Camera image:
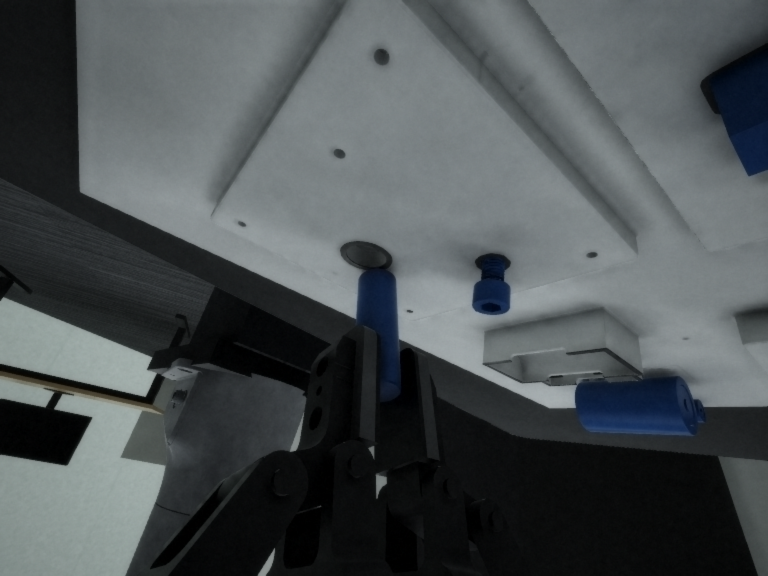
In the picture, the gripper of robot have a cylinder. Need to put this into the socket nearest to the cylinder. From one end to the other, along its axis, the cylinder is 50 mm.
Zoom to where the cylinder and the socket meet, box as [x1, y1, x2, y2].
[330, 240, 460, 370]
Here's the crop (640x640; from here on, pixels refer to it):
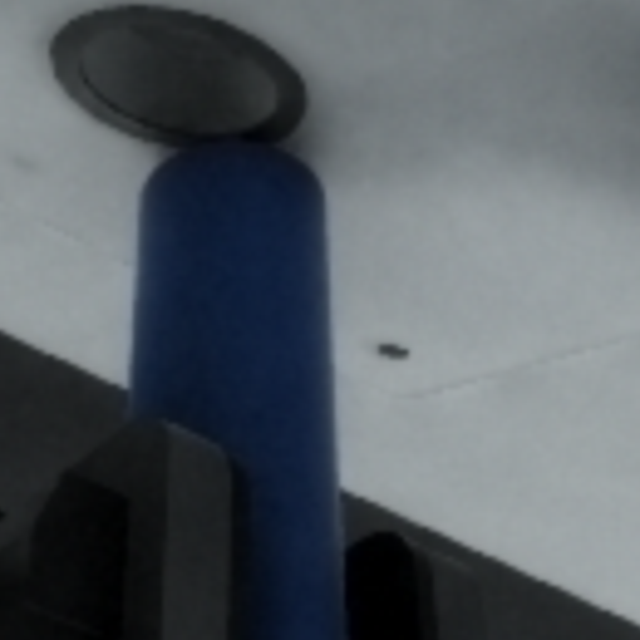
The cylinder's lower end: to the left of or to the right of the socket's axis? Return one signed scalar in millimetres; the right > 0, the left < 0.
6.7
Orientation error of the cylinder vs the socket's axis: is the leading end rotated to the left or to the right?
left
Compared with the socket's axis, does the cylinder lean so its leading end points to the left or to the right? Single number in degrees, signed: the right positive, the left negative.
-8.9
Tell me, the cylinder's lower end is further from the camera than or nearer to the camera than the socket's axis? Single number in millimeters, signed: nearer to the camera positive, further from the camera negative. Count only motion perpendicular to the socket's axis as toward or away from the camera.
-8.3
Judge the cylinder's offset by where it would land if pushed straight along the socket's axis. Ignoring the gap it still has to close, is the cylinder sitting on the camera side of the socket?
No
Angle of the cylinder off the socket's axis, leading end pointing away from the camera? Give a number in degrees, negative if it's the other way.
17.2
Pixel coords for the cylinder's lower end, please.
(232, 202)
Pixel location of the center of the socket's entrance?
(178, 84)
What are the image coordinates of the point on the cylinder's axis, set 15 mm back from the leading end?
(234, 338)
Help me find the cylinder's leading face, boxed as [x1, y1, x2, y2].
[139, 135, 325, 264]
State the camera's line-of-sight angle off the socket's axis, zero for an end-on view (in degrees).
59.2
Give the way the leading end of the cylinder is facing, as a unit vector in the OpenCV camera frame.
[-0.02, -0.73, 0.68]
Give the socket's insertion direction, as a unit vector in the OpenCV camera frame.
[0.18, -0.87, 0.45]
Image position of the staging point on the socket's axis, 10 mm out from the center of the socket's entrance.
(152, 188)
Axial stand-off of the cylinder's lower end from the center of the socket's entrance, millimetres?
5.2 mm
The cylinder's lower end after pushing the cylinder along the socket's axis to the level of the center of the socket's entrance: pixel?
(244, 150)
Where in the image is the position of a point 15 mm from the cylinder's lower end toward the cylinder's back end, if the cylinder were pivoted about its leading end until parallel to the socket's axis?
(197, 361)
